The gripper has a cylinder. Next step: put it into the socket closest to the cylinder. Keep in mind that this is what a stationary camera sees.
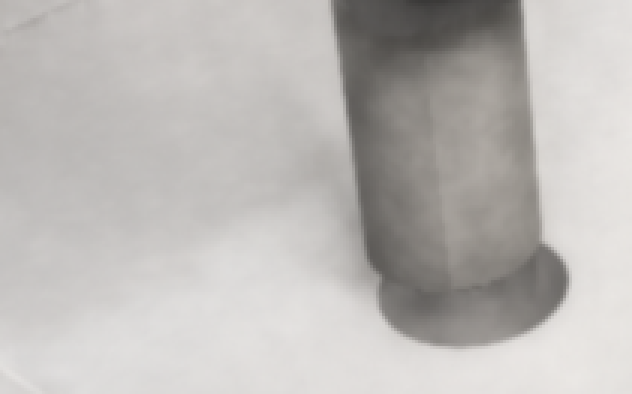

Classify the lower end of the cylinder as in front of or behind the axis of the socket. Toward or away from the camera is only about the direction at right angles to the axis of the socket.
behind
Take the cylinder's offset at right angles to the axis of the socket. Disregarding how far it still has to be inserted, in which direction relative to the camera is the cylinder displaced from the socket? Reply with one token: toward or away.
away
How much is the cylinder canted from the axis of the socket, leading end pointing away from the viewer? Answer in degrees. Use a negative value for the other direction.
1
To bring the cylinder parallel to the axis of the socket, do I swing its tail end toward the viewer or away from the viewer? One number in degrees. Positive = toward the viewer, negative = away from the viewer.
-1
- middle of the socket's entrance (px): x=473, y=284
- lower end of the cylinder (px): x=454, y=240
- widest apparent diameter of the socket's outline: 189 px
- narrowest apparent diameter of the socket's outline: 114 px
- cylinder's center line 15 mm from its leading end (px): x=438, y=97
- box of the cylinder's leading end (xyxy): [366, 189, 541, 296]
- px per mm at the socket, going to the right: 11.3
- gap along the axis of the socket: 2.4 mm
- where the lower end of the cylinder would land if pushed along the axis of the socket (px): x=456, y=262
